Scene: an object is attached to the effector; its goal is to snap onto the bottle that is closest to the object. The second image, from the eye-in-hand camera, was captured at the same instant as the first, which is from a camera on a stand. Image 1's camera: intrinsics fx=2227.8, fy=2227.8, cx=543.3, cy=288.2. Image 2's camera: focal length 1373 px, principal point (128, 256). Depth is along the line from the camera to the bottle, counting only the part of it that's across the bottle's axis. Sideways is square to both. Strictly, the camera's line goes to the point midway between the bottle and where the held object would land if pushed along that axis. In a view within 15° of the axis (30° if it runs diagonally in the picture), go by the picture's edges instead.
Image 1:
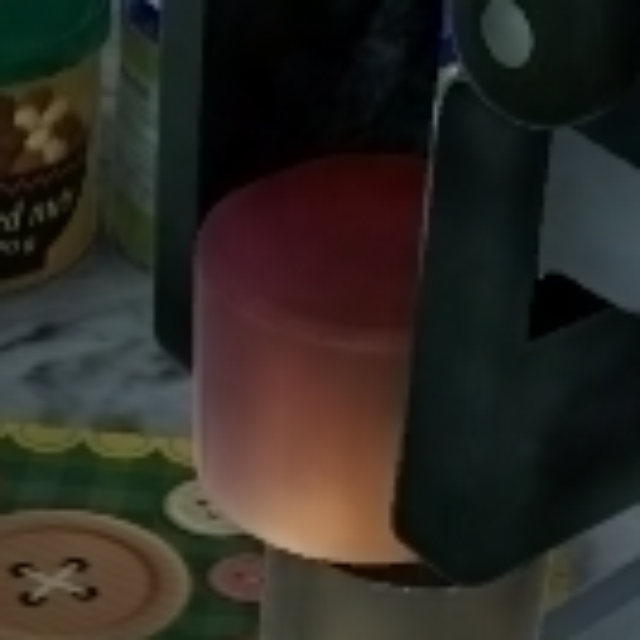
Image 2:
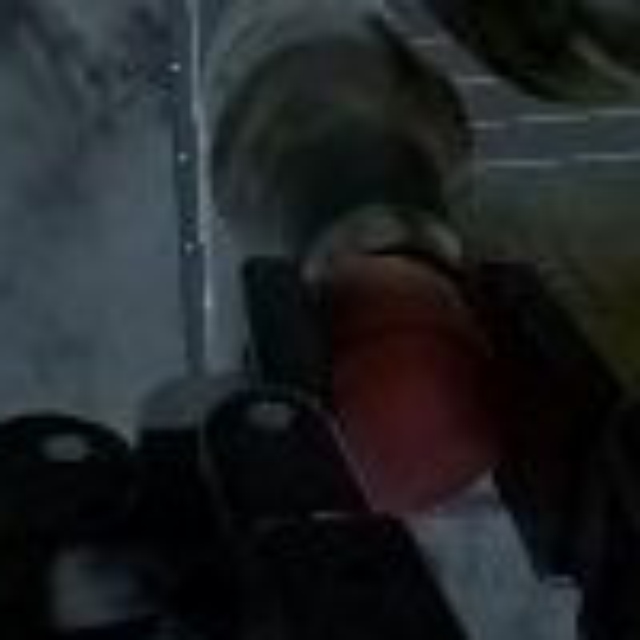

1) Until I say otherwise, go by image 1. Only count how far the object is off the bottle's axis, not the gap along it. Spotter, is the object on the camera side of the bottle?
No
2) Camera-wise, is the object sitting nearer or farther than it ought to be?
farther
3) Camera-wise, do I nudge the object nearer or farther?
nearer
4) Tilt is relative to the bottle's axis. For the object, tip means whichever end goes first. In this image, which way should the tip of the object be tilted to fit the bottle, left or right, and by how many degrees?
Left, 2.6 degrees
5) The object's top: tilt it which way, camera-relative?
Away from the camera.
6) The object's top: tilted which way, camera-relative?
Toward the camera.
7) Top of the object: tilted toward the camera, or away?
Toward
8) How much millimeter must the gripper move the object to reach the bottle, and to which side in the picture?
4.0 mm to the right
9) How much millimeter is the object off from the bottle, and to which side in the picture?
4.0 mm to the left
